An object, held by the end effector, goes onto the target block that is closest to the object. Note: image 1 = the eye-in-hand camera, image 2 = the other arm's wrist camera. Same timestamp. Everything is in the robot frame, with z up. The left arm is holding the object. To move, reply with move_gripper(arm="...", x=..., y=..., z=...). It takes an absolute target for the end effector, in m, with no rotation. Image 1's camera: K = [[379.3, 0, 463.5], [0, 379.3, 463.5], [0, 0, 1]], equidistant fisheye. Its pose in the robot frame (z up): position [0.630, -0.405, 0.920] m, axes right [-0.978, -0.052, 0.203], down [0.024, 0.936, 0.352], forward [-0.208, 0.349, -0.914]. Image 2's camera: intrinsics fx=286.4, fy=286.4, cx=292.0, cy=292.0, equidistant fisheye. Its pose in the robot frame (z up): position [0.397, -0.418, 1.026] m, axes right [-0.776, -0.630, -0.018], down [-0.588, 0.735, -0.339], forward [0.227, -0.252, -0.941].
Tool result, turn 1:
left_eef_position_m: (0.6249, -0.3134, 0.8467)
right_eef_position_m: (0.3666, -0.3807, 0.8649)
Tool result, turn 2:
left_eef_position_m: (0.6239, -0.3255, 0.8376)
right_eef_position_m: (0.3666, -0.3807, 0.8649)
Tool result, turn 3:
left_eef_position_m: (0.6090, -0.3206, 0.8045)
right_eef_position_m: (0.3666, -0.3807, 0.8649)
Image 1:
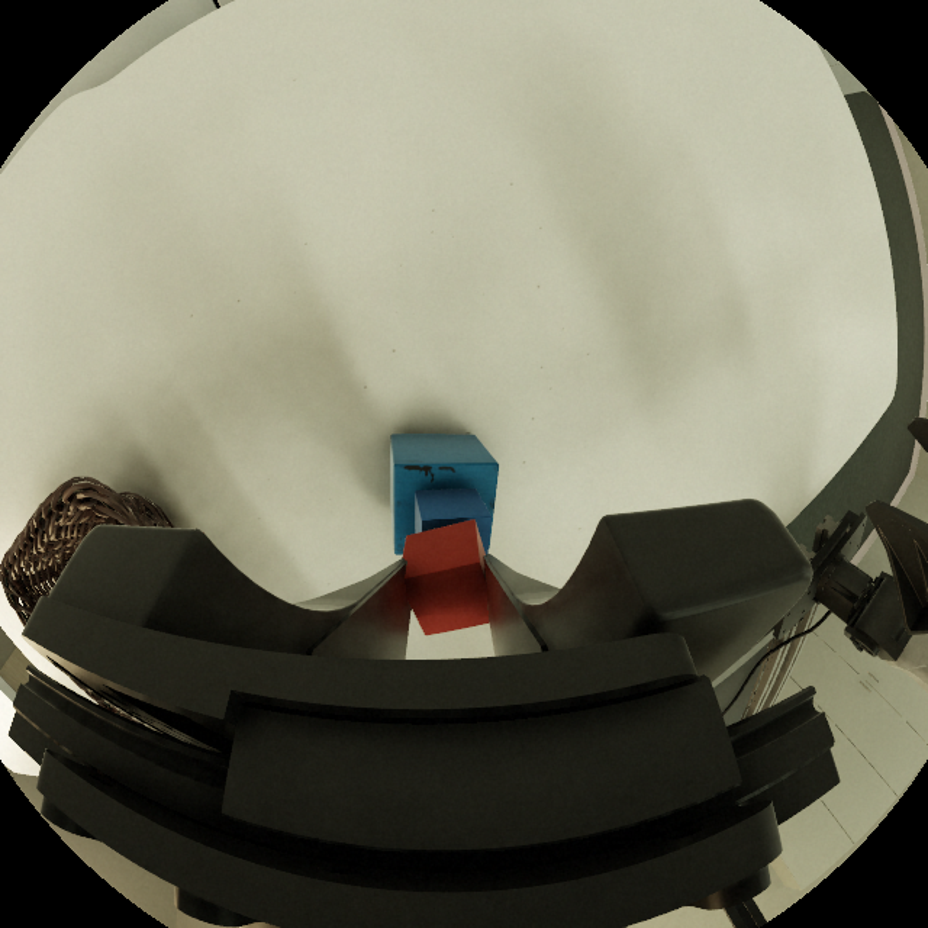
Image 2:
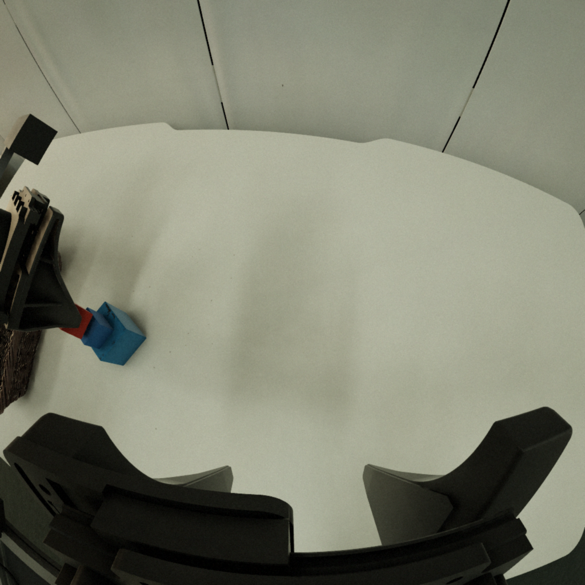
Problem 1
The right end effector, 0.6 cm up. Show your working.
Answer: Now at (0.3666, -0.3807, 0.8649)
Move by (0.0000, 0.0000, 0.0060)
x: 0.3666 + 0.0000 = 0.3666
y: -0.3807 + 0.0000 = -0.3807
z: 0.8649 + 0.0060 = 0.8709
Answer: move_gripper(arm="right", x=0.3666, y=-0.3807, z=0.8709)
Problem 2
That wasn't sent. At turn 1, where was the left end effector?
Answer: (0.6249, -0.3134, 0.8467)
